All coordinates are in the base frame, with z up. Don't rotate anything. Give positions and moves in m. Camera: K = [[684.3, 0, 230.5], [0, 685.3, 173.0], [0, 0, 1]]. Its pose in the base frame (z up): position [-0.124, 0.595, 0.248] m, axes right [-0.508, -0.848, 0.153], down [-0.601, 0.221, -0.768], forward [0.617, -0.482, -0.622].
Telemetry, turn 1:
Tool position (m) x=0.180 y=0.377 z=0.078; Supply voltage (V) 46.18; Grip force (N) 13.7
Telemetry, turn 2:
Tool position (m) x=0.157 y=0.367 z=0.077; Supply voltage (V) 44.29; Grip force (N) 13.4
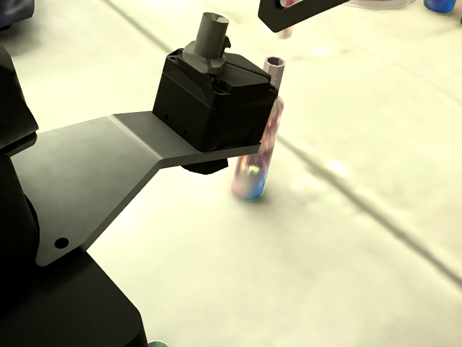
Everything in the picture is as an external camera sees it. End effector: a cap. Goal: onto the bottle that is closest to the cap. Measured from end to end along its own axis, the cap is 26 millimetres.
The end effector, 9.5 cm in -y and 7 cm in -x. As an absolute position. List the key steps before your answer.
Now at x=0.157 y=0.367 z=0.077
Move by x=-0.070 y=-0.095 z=0.000
x: 0.157 - 0.070 = 0.087
y: 0.367 - 0.095 = 0.272
z: 0.077 + 0.000 = 0.077
=> x=0.087 y=0.272 z=0.077
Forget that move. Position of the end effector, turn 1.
x=0.180 y=0.377 z=0.078
